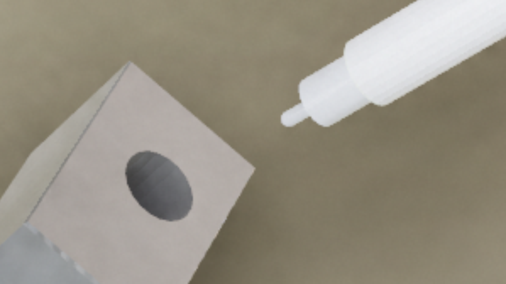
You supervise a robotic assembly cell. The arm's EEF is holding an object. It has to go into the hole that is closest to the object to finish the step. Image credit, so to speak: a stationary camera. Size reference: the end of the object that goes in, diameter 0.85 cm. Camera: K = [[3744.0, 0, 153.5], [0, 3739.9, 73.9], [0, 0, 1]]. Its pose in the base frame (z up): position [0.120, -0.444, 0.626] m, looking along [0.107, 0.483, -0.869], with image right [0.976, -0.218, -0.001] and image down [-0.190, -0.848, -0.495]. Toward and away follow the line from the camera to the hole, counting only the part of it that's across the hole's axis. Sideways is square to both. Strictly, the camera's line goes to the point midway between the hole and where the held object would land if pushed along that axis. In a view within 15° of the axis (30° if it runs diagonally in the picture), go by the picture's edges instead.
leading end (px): (282, 122)
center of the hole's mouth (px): (159, 185)
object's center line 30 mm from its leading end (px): (426, 38)
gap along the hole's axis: 25 mm
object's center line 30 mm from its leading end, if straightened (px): (393, 24)
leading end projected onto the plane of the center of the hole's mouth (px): (196, 198)
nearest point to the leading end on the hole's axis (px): (245, 109)

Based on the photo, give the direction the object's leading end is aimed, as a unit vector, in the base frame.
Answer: [-0.75, 0.03, -0.66]

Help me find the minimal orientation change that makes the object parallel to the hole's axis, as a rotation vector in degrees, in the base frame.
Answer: [-1, -14, 1]

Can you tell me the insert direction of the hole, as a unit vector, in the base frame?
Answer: [-0.57, 0.00, -0.82]

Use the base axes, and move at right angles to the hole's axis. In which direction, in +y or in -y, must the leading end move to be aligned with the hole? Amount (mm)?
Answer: +y, 1 mm

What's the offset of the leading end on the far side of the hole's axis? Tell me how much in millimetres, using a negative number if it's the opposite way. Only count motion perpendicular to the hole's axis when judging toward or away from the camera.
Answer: 5

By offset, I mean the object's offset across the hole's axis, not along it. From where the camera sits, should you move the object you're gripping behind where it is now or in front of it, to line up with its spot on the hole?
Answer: In front

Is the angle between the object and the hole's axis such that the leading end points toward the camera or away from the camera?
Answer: toward
